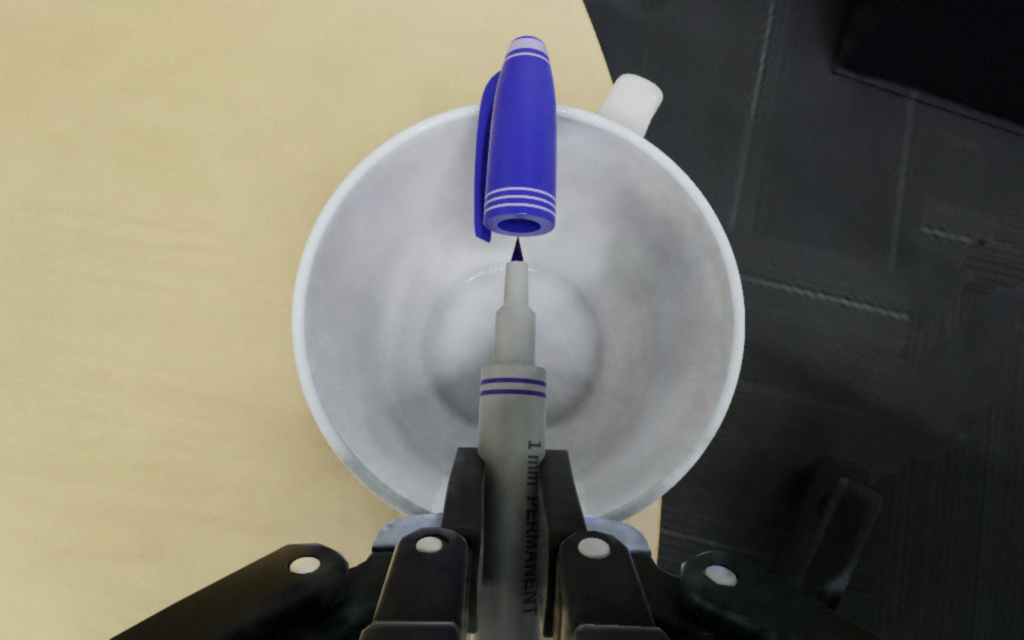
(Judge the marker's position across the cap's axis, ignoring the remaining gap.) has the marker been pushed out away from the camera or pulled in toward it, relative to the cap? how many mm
pushed out away from the camera, 3.0 mm
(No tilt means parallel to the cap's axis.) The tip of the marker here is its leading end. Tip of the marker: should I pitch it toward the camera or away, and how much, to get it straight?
Toward, 5°
